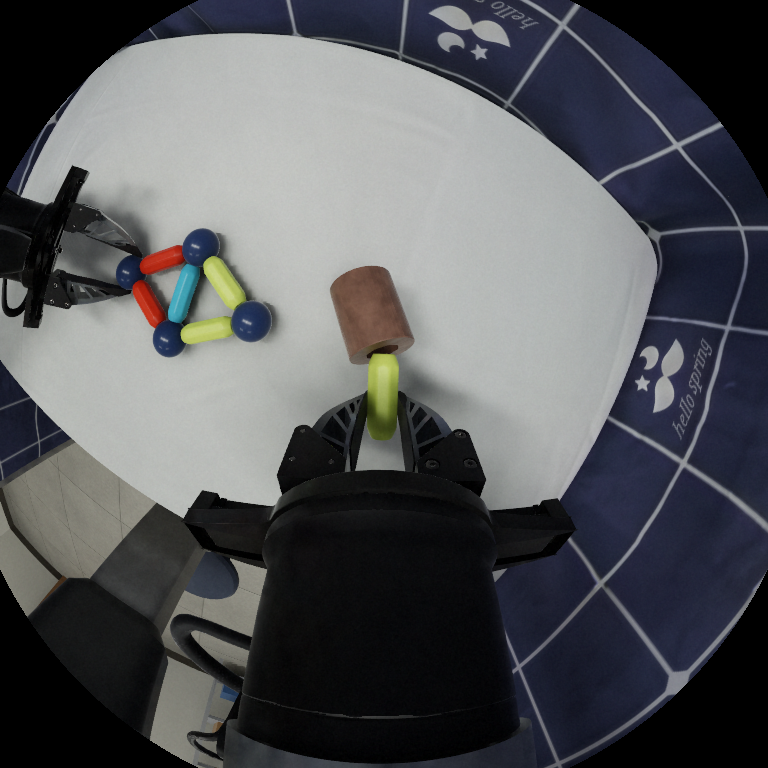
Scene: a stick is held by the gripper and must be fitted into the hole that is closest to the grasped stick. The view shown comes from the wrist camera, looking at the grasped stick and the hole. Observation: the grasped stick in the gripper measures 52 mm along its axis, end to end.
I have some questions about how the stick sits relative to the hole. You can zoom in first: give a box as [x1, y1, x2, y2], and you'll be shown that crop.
[320, 320, 470, 470]
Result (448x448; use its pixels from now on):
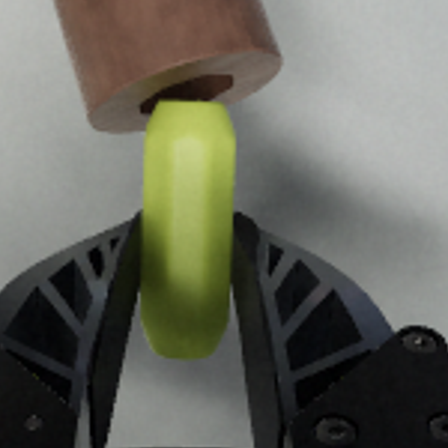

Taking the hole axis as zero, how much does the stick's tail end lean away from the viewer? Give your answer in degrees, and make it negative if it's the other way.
15.8

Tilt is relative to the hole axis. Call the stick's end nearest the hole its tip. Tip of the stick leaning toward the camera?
Yes

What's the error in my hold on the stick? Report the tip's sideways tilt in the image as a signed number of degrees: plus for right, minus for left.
19.8°

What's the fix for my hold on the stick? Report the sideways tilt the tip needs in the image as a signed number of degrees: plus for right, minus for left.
-19.8°

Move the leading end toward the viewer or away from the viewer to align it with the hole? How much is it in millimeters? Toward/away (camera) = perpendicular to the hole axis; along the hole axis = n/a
Can't tell exactly from this view: somewhere between 3.0 mm toward and 7.0 mm away. I'd look again from closer, or from another side.

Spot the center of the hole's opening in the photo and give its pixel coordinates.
(186, 95)

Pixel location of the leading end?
(191, 100)

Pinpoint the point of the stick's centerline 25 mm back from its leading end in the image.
(187, 224)

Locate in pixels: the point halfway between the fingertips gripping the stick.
(187, 213)

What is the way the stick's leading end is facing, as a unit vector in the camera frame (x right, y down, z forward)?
[0.03, -0.99, -0.11]

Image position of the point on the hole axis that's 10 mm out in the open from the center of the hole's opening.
(201, 140)

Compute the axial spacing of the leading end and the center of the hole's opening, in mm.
2.7 mm

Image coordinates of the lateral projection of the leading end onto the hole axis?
(190, 107)

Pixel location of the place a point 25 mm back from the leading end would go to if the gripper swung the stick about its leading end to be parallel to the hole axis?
(229, 218)

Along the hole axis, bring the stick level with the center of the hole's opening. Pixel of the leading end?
(187, 88)

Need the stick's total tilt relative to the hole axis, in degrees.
25.1°
